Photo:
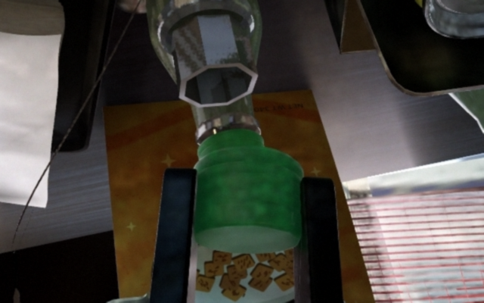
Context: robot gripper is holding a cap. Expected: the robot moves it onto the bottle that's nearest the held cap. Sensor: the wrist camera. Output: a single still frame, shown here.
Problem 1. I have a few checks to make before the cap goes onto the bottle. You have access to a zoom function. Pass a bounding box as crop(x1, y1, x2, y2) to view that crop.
crop(110, 10, 370, 270)
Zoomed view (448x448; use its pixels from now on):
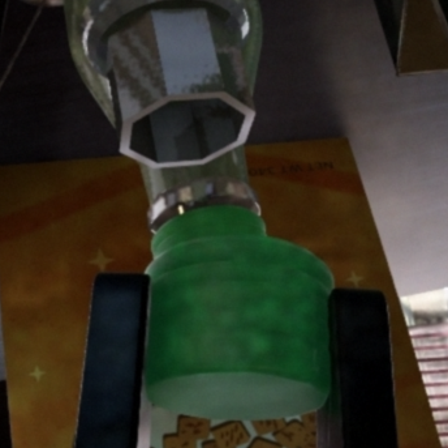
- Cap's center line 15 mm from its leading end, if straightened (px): [261, 374]
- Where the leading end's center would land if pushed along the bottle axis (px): [210, 138]
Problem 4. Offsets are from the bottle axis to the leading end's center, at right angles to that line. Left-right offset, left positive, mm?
-3 mm
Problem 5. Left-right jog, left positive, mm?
3 mm
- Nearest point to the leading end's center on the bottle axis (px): [214, 267]
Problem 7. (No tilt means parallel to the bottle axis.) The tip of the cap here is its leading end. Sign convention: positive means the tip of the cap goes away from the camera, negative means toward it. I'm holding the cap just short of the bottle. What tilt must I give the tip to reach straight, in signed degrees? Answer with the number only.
-3
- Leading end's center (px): [238, 270]
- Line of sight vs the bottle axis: 59°
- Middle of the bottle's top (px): [187, 132]
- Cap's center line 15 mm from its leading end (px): [236, 375]
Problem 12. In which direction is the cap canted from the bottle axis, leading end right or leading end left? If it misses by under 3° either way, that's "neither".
Right
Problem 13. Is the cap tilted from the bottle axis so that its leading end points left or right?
Right
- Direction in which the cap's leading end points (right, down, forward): [0.03, -0.90, 0.43]
